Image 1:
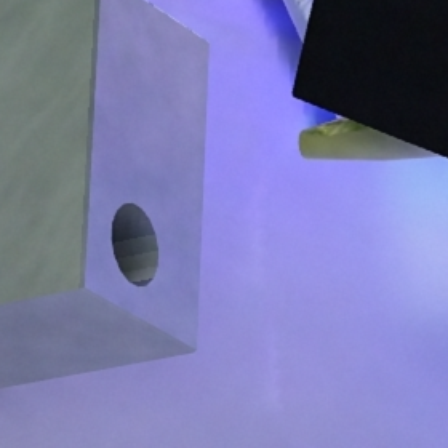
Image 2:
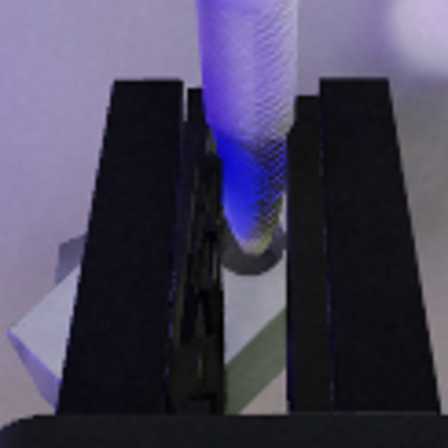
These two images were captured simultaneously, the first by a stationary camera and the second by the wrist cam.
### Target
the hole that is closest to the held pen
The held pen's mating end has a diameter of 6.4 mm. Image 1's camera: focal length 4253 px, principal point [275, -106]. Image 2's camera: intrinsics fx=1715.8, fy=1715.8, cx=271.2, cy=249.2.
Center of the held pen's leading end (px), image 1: [301, 145]
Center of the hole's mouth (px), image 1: [135, 244]
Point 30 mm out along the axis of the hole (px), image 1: [376, 196]
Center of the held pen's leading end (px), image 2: [254, 242]
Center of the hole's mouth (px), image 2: [249, 241]
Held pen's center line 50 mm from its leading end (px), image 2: [249, 32]
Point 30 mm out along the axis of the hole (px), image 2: [251, 162]
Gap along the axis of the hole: 24.0 mm
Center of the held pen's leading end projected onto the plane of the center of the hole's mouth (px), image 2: [252, 297]
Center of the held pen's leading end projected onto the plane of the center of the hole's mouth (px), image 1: [109, 185]

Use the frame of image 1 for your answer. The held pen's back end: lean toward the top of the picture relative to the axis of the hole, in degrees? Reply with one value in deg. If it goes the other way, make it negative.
-3

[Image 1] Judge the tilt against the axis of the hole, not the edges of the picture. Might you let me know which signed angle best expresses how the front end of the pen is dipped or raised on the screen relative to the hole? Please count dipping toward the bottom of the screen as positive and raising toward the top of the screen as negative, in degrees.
-3°

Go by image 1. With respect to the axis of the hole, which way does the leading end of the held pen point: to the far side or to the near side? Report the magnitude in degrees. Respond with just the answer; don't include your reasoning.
Near side, 2 degrees

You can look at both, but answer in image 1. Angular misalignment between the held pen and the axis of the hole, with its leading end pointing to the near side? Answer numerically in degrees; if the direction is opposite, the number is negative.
+2

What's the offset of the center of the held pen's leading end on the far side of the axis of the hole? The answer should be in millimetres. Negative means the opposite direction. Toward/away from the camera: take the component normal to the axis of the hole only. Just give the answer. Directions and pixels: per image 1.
-2.7

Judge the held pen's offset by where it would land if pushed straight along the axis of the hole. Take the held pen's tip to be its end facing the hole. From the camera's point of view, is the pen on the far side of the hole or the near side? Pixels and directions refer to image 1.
The near side

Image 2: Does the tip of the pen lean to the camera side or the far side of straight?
It leans to the camera side, by 4°.

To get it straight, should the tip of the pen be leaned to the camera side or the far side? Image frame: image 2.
Lean it 4° to the far side.

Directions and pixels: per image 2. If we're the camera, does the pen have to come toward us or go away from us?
away from us
